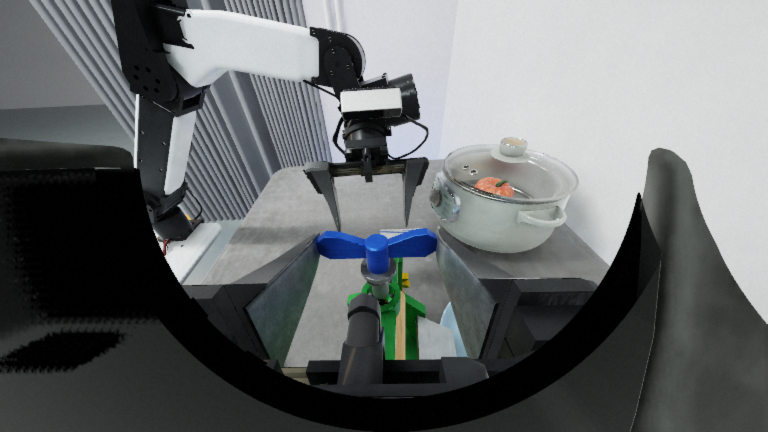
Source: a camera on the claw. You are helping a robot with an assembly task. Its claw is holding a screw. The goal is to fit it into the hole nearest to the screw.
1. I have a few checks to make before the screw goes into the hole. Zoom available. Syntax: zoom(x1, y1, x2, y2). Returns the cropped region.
zoom(320, 230, 420, 330)
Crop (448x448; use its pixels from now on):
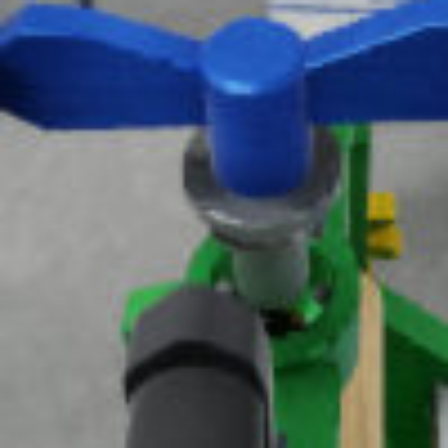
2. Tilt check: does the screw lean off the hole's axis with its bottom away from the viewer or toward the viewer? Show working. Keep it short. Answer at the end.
If it were straight, the screw would be seen about 32° from end-on
It's seen about 35° from end-on
Its rear end leans 35 - 32 = 3° away from the viewer, so its bottom points toward the viewer
Final answer: toward
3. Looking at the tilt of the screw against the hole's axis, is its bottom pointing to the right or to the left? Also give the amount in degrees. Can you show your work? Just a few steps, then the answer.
Bottom at (272, 281)
50 mm back along its center line: (254, 62)
If it were straight, that would be at (256, 72)
The difference has a component of 1.8 px to the left
At about 7.36 px/mm, that's 1.8 / 7.36 = 0.2 mm
Its rear end leans asin(0.2 / 50) = 0° that way
Final answer: 0°
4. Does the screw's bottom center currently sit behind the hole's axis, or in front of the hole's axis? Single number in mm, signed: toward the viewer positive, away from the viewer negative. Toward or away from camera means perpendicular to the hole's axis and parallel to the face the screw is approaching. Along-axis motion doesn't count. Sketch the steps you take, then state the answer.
Bottom at (272, 281), hole at (272, 280)
Gap along the axis ≈ 2.7 mm
Pushed straight in, it lands at (272, 290)
Its miss has a component of 10.6 px toward the viewer
Scale that way ≈ 5.3 px/mm
Offset = 10.6 / 5.3 = 2.0 mm
Final answer: 2.0
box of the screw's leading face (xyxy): [236, 251, 308, 313]
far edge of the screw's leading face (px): (270, 251)
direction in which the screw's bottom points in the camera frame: [0.04, 0.80, 0.60]
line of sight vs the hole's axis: 33°
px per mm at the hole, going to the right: 5.9
